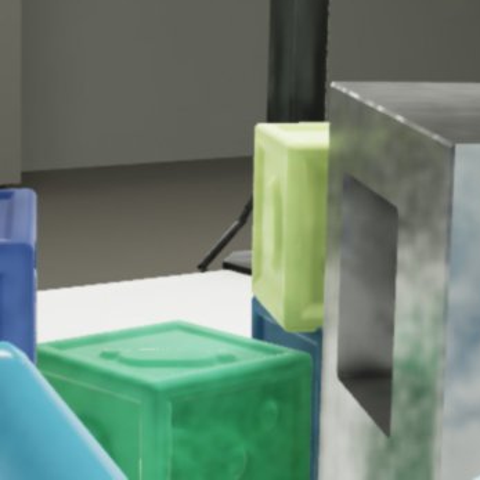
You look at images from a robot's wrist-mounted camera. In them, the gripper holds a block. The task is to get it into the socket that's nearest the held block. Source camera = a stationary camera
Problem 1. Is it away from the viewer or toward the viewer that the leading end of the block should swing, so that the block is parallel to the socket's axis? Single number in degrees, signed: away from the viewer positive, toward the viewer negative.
5

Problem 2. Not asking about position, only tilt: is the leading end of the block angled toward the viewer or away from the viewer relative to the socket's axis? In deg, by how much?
Toward, 5 degrees

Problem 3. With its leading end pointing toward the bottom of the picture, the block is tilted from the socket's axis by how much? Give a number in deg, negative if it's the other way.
1

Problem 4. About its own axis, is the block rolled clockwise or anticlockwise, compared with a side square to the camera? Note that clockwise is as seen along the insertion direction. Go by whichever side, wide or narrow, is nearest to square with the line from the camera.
Clockwise

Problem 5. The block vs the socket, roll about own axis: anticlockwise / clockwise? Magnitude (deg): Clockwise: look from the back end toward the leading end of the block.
Clockwise, 3 degrees

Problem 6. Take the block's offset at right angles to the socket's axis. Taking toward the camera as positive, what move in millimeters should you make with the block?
-21.3 mm

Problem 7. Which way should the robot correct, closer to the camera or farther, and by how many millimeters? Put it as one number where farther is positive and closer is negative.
+21.3 mm
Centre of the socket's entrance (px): (365, 298)
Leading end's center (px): (36, 331)
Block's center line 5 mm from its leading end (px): (13, 331)
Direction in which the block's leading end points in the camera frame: [0.99, 0.00, 0.16]
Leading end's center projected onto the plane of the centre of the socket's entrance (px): (388, 322)
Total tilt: 5 degrees
